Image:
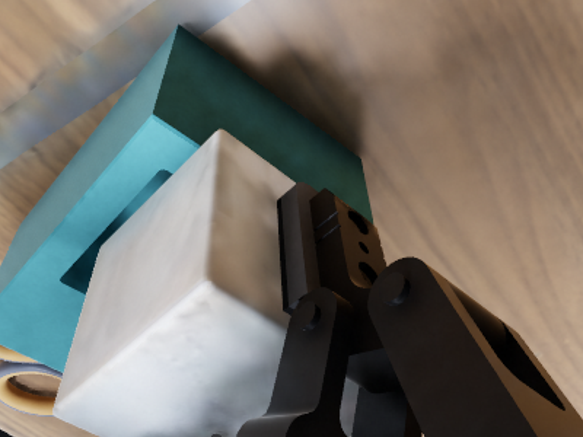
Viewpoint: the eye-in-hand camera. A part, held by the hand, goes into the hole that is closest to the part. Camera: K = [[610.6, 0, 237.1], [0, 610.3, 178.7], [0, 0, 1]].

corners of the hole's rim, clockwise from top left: (162, 167), (323, 268), (206, 357), (57, 280)
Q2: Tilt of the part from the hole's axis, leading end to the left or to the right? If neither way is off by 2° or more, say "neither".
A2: neither
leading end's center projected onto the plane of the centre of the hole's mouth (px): (232, 234)
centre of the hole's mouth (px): (187, 274)
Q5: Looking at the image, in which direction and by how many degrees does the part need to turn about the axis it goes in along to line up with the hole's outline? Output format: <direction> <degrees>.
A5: counterclockwise 2
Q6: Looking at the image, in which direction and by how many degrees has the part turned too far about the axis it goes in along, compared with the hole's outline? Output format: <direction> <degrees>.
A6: clockwise 2
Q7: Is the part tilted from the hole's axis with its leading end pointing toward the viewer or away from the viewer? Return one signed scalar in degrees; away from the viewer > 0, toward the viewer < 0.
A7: +2
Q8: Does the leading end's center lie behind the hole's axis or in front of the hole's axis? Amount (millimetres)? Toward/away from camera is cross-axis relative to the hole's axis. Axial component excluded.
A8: in front, 18.6 mm
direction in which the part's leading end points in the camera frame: [0.02, -0.59, 0.81]
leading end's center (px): (232, 241)
